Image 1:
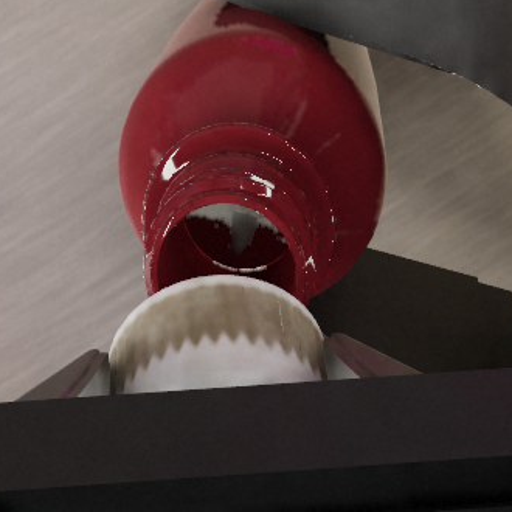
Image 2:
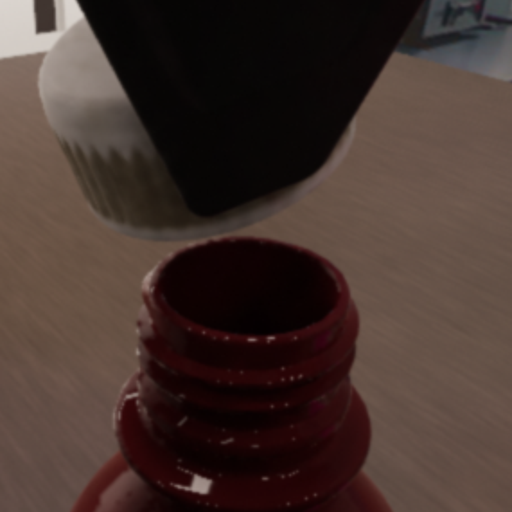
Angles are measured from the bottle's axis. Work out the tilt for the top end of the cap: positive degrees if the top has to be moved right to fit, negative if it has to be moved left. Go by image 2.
+17°
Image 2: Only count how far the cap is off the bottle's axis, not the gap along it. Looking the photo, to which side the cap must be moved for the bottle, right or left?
Right
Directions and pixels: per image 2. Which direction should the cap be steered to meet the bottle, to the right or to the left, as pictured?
It should be steered to the right.
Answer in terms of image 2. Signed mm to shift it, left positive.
-4.4 mm
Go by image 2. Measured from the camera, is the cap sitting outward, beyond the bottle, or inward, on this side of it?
Inward
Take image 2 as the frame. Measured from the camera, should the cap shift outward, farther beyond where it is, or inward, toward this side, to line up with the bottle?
Outward
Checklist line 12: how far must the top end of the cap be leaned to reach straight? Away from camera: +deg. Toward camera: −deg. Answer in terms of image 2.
13°
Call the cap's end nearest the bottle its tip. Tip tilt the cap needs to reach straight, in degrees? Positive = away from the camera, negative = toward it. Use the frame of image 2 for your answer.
-13°
